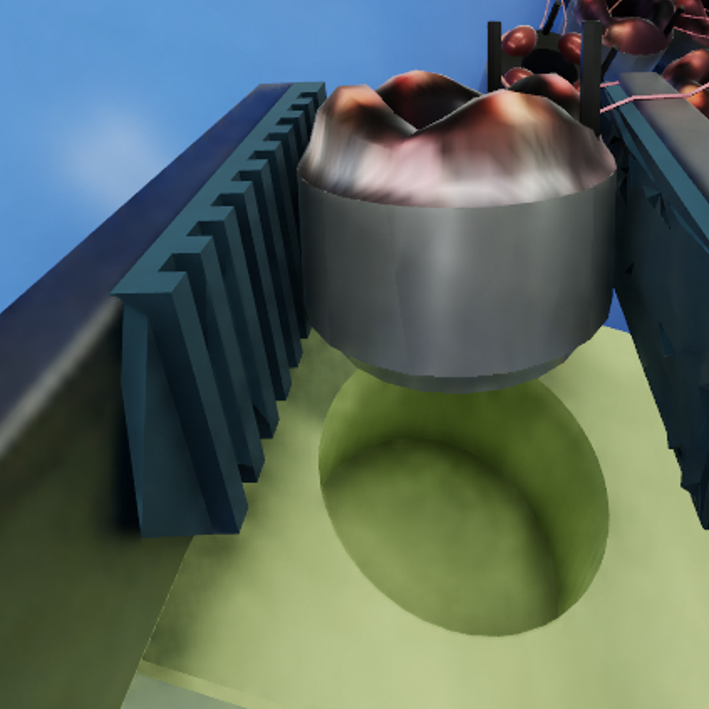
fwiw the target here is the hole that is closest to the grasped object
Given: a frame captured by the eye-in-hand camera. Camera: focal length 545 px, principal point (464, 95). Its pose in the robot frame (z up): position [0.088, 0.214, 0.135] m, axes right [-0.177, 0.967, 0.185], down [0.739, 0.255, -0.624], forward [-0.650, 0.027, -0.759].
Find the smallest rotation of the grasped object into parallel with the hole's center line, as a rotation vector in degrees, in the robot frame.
[-13, 9, -8]

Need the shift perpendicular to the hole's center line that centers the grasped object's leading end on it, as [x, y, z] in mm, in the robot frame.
[1.7, 6.1, 1.1]

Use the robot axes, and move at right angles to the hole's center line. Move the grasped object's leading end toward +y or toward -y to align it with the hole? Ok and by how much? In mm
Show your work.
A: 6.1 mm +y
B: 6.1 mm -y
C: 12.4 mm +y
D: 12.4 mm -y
Move to the right ≈ 6.4 mm, along [0.17, 0.98, 0.10]
Move further from the camera ≈ -0.8 mm, along [-0.83, 0.20, -0.52]
y: 6.4 × 0.98 + -0.8 × 0.2 = 6.1 mm
Answer: A

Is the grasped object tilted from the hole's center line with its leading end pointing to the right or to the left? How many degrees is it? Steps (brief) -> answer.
Leading end at (459, 310)
30 mm back along its center line: (456, 63)
If it were straight, that would be at (530, 80)
The difference has a component of 79.2 px to the left
At about 9.07 px/mm, that's 79.2 / 9.07 = 8.7 mm
Its tail end leans asin(8.7 / 30) = 17° that way, so its leading end points to the right
Answer: 17° right

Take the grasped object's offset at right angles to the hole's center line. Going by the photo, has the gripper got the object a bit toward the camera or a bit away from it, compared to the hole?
A bit away from the camera, 0.8 mm.

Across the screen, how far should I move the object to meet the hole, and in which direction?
6.4 mm to the right

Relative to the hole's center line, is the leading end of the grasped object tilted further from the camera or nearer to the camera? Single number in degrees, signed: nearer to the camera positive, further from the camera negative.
6

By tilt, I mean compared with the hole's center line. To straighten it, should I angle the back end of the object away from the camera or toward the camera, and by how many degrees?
Toward the camera, 6 degrees
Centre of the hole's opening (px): (466, 453)
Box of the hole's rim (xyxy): [318, 342, 608, 636]
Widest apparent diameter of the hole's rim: 319 px
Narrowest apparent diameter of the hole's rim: 262 px
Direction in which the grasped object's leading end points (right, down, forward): [0.01, 0.99, 0.14]
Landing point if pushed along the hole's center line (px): (422, 428)
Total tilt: 18°
